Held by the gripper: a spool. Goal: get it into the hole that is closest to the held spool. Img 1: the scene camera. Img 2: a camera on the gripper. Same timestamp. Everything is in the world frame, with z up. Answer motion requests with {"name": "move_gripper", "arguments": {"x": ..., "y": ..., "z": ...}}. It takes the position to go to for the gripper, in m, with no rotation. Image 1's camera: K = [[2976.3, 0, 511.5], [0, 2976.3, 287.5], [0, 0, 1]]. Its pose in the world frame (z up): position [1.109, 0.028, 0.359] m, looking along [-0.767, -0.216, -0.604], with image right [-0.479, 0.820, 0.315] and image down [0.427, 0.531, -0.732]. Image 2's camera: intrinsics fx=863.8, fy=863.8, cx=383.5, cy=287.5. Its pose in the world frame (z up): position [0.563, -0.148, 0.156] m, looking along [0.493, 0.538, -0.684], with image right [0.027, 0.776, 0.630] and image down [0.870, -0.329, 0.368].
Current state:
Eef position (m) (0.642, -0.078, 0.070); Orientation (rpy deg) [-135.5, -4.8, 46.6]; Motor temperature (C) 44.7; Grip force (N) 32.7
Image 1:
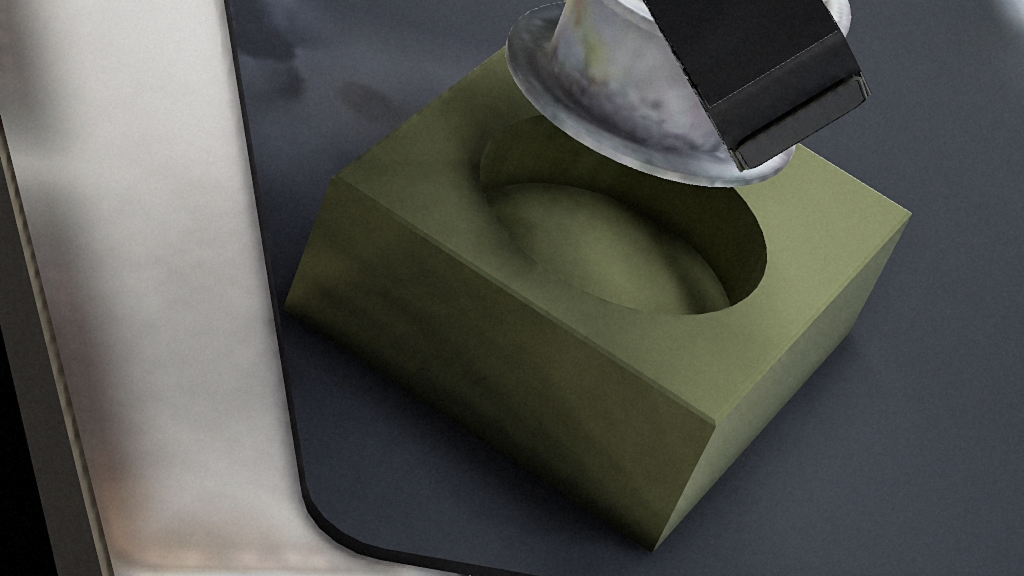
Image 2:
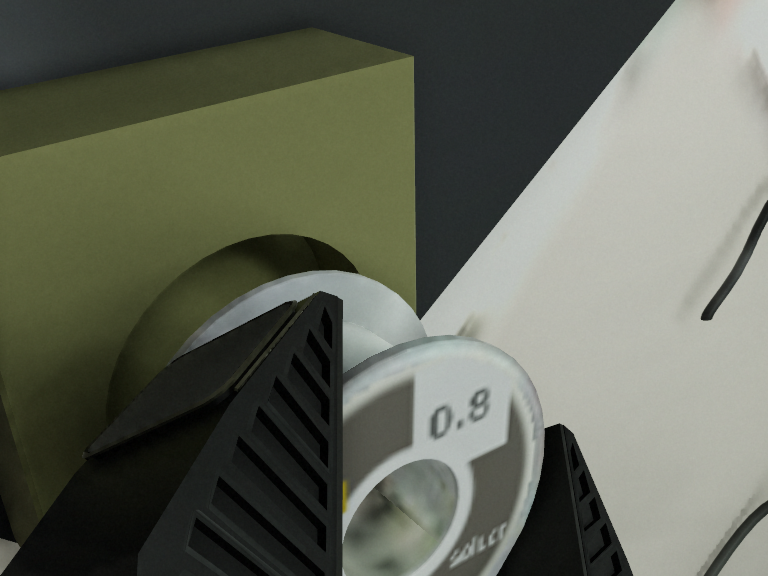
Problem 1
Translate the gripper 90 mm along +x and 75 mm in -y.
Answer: {"name": "move_gripper", "arguments": {"x": 0.732, "y": -0.153, "z": 0.070}}

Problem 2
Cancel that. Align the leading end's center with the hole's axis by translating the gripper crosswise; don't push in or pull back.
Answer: {"name": "move_gripper", "arguments": {"x": 0.646, "y": -0.072, "z": 0.070}}
